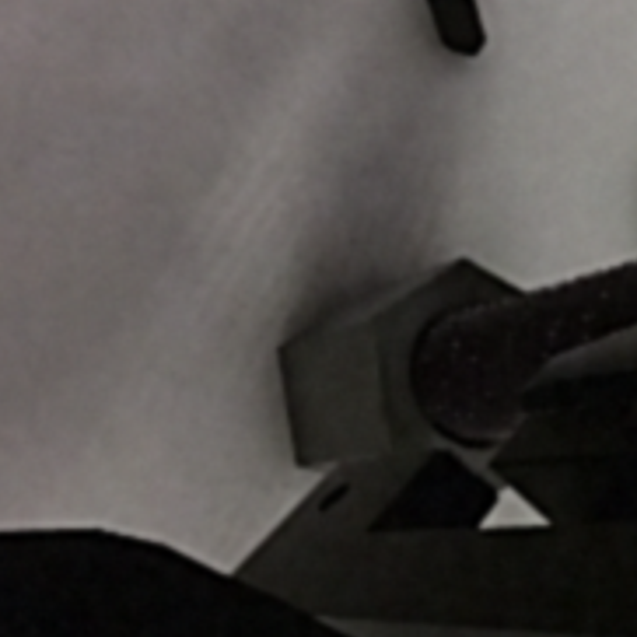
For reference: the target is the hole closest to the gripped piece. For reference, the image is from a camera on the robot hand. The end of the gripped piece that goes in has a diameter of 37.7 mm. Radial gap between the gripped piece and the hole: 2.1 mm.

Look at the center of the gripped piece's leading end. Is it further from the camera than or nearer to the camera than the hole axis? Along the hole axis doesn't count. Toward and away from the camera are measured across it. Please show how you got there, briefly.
Leading end at (480, 374), hole at (484, 373)
Gap along the axis ≈ 2.6 mm
Pushed straight in, it lands at (474, 375)
Its miss has a component of 10.8 px nearer to the camera
Scale that way ≈ 3.33 px/mm
Offset = 10.8 / 3.33 = 3.2 mm
Answer: Nearer
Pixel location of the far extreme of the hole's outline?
(547, 361)
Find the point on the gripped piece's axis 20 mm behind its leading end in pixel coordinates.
(526, 365)
